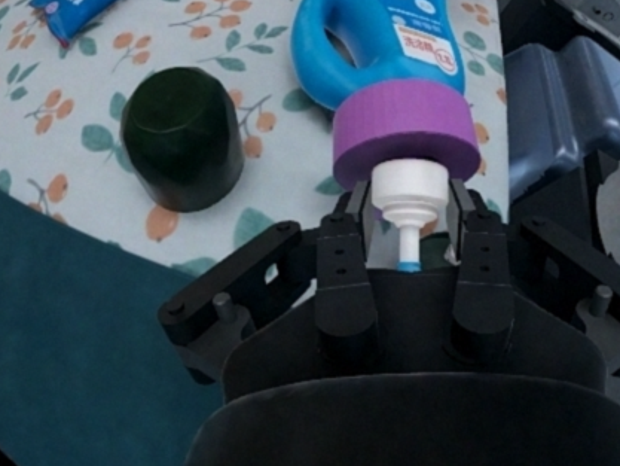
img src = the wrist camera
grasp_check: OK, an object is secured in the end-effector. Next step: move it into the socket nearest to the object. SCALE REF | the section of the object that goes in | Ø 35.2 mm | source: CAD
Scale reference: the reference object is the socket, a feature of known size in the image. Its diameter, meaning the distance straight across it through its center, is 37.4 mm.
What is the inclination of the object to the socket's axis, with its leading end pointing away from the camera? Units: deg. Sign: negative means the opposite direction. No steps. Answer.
-6.3

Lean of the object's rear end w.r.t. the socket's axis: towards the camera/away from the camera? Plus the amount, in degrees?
6.3° away

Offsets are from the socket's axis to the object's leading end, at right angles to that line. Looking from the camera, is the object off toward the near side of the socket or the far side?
Near side

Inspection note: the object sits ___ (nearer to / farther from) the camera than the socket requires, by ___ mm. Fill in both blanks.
Nearer to, 9 mm

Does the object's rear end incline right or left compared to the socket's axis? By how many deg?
5.9° left

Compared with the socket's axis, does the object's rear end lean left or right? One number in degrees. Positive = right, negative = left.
-5.9

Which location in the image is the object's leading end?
(410, 172)

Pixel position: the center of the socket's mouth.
(407, 173)

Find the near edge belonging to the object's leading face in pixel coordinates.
(408, 158)

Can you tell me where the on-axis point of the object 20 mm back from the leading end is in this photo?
(409, 214)

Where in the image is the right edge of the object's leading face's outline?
(448, 172)

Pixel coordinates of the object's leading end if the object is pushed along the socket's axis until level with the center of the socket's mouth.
(409, 164)

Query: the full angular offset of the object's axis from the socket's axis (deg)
8.6
